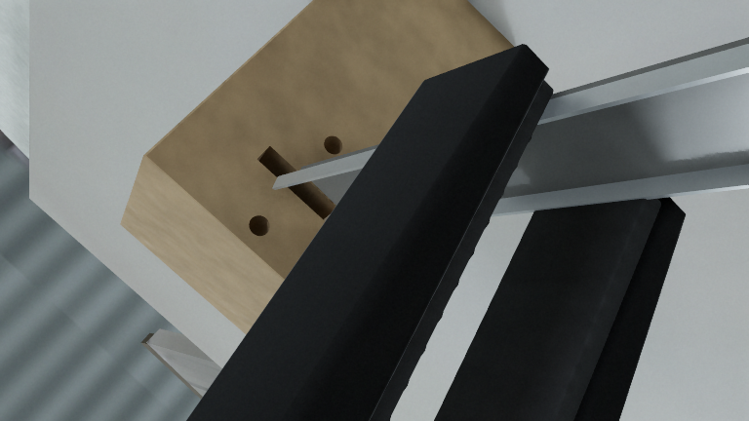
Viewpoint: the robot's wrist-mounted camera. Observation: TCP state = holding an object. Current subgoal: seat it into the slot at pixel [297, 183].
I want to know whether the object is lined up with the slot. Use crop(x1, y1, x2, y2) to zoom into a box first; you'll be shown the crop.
crop(200, 150, 390, 340)
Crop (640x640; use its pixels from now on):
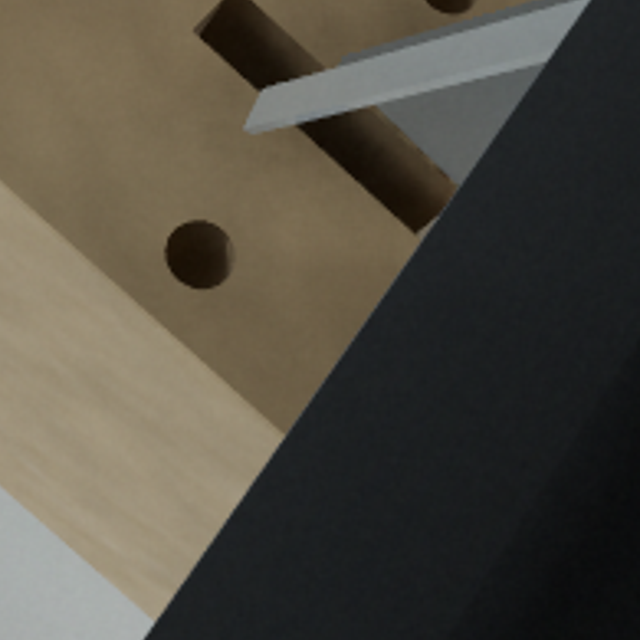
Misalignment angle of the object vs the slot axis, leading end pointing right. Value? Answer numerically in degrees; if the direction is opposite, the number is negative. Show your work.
Leading end at [381, 181]
10 mm back along its center line: [459, 166]
If it were straight, that would be at [434, 132]
The difference has a component of 27.7 px right
At about 15.98 px/mm, that's 27.7 / 15.98 = 1.7 mm
Its back end leans asin(1.7 / 10) = 10° that way, so its leading end points left
Answer: -10
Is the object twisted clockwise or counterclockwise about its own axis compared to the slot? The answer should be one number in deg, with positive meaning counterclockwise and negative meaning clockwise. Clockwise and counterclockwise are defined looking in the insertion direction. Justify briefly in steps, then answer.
Across its leading end, its midline runs from [369, 206] to [392, 156]
Matched to the slot, that would run from [363, 201] to [399, 161]
So it's rolled about 17° counterclockwise
Answer: +17
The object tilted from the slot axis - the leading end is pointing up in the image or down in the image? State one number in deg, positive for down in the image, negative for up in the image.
-10
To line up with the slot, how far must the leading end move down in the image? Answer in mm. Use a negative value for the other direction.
-6.0
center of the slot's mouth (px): [329, 113]
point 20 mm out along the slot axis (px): [432, 6]
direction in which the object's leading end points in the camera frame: [-0.54, 0.08, 0.84]
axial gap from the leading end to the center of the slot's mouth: 5.3 mm
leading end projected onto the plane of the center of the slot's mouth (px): [355, 204]
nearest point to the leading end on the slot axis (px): [354, 88]
